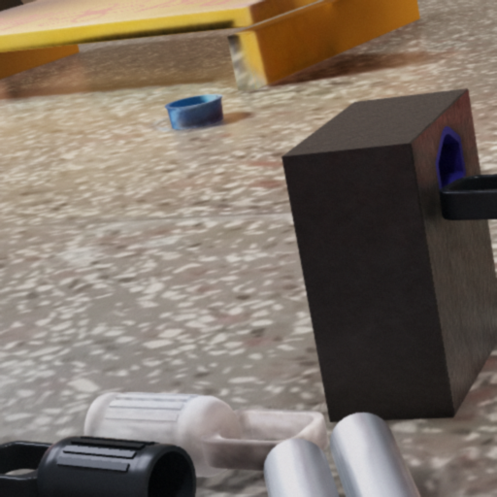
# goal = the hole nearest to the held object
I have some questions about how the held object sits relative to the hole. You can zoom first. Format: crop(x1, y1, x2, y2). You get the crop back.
crop(287, 100, 497, 310)
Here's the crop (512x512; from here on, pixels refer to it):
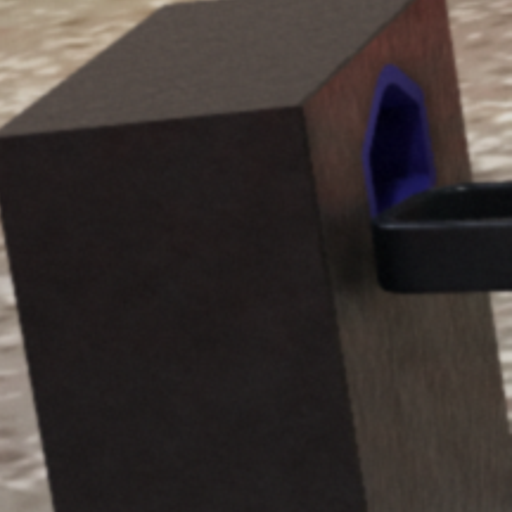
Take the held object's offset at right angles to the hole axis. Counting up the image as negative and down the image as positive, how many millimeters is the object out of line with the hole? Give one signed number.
+10.3 mm
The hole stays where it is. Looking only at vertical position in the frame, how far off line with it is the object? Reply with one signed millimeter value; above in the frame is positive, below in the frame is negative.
-10.3 mm
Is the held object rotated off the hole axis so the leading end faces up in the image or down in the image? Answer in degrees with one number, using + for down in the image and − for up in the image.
-3
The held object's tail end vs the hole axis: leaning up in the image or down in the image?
down
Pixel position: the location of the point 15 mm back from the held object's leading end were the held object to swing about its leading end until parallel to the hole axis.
(498, 229)
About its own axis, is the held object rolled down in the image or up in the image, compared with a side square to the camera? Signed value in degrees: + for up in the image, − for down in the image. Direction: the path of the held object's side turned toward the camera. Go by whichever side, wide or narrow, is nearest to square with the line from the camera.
-13
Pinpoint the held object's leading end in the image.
(395, 238)
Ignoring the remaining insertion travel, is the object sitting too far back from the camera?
No.
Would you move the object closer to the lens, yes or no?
No
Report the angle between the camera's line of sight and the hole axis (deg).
75 deg
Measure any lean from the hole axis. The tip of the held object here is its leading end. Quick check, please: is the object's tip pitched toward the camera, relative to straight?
No
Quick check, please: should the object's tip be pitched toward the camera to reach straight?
Yes
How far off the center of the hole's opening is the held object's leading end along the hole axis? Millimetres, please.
2.5 mm
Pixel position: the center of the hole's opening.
(400, 166)
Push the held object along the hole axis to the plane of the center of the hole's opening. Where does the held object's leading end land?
(379, 239)
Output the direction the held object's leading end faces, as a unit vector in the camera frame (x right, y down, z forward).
[-0.85, 0.01, 0.53]
